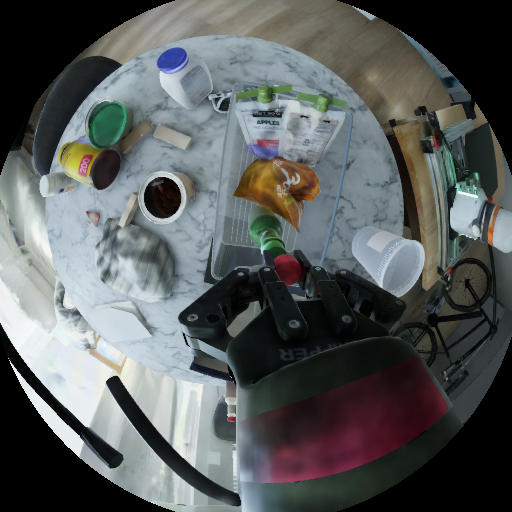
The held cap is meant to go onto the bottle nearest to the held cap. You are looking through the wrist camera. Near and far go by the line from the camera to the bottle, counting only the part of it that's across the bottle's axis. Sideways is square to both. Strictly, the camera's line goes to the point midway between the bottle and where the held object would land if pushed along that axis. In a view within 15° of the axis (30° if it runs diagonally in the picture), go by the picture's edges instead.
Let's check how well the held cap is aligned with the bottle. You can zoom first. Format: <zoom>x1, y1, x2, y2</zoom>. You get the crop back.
<zoom>230, 220, 330, 320</zoom>
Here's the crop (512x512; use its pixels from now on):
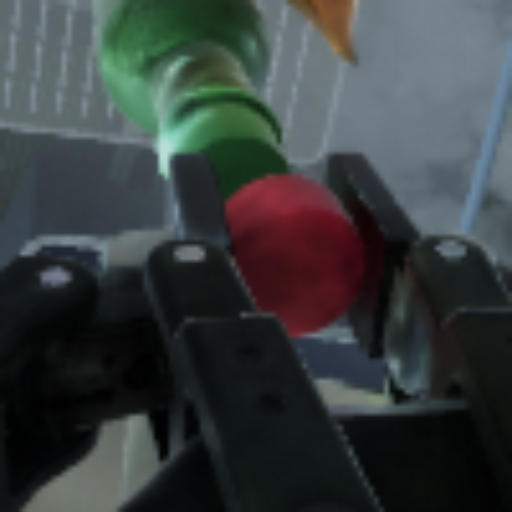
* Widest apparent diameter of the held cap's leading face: 142 px
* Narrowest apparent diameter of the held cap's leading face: 120 px
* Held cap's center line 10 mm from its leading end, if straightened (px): (291, 266)
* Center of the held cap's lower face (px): (278, 238)
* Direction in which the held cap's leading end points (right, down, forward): [-0.07, -0.41, 0.91]
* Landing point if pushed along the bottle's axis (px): (258, 190)
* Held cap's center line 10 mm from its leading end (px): (291, 267)
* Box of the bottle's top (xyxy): [180, 135, 291, 238]
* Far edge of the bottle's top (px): (255, 234)
